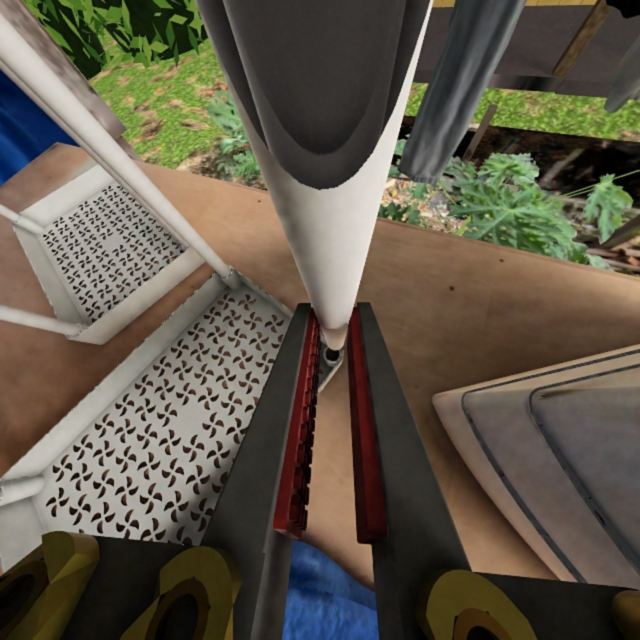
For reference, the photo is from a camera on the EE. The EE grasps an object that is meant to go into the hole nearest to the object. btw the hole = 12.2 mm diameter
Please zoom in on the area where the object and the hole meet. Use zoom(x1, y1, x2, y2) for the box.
zoom(280, 290, 380, 390)
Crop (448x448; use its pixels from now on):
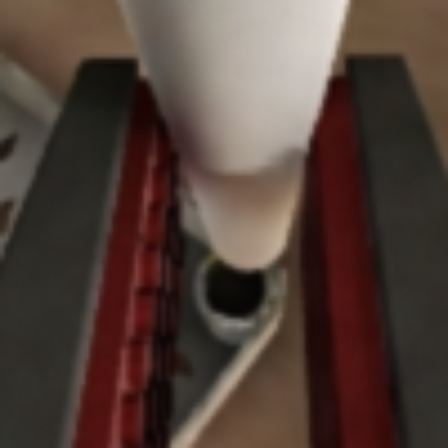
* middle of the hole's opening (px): (234, 286)
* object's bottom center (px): (248, 232)
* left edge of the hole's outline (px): (202, 286)
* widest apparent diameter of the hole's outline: 63 px
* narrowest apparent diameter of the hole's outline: 62 px
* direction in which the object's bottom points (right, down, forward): [0.08, 0.24, 0.97]
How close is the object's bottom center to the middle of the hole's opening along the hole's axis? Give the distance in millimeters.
Hard to tell from nearly end-on: probably 26 to 45 mm. A look from the side would settle it.
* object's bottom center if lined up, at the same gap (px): (224, 245)
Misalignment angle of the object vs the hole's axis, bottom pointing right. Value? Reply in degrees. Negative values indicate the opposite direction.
-1
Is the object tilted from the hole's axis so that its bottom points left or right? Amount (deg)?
1° left
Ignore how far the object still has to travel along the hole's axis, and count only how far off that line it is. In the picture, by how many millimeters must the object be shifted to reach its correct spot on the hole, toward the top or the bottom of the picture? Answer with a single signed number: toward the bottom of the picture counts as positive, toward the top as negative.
+2 mm
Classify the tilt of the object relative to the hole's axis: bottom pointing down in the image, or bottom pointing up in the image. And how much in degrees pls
7° up
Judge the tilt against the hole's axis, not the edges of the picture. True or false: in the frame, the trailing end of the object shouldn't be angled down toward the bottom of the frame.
True
